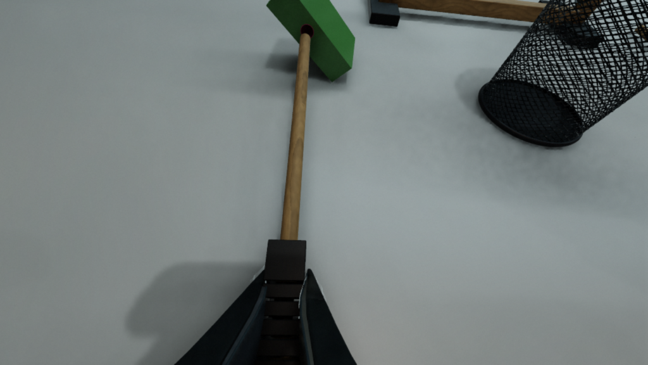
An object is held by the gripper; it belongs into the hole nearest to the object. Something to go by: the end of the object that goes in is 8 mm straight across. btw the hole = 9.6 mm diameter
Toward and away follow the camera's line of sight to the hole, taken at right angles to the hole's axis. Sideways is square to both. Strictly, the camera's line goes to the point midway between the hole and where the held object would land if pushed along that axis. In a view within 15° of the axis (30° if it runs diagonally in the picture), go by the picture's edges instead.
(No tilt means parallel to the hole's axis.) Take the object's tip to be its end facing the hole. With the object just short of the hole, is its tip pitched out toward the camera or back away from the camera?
Out toward the camera
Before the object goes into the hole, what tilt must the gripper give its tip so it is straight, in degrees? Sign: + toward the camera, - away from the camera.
-3°
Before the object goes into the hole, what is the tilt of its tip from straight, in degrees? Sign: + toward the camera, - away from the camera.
+3°
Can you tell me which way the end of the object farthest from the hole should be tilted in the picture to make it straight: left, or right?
Left
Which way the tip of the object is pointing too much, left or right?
It points too much to the left.
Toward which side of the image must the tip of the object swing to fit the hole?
Right
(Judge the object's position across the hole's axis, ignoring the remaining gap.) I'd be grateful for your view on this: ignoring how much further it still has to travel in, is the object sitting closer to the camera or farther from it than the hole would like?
farther
